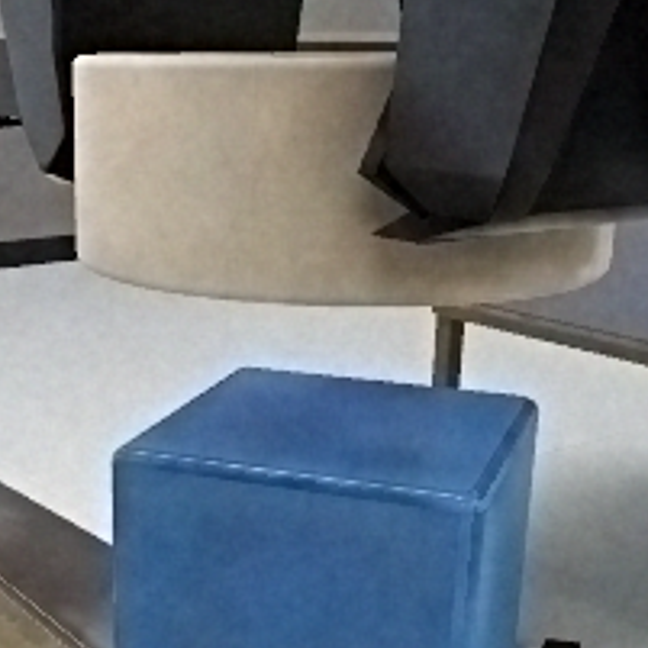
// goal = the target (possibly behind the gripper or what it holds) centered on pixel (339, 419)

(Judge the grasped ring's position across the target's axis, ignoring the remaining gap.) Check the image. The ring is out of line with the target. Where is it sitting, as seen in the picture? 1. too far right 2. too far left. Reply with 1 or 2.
2

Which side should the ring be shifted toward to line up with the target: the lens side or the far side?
the far side

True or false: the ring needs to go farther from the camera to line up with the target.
True

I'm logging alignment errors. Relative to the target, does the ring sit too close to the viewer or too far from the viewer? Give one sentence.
It sits too close to the viewer.
